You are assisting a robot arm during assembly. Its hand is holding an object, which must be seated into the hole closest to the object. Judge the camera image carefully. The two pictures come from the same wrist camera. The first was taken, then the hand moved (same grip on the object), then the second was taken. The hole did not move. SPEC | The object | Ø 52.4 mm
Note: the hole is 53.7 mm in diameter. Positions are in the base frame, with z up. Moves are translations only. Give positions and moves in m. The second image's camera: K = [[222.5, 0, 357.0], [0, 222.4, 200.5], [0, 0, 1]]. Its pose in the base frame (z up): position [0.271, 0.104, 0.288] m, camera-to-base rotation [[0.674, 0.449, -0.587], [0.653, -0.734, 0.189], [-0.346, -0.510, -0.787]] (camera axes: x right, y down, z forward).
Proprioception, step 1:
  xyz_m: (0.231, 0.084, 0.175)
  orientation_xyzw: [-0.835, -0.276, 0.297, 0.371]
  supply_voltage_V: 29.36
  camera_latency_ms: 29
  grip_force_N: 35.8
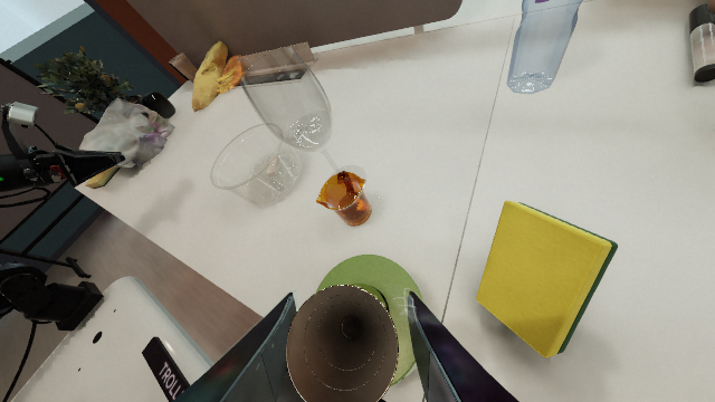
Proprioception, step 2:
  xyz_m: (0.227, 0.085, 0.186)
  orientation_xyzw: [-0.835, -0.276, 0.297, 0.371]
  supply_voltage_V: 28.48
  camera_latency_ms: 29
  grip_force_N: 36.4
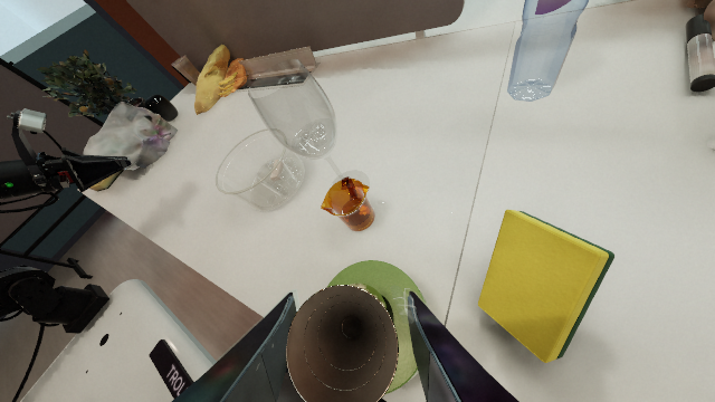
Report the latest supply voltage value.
28.48 V
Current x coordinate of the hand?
0.227
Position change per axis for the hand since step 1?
(-0.004, 0.001, 0.011)
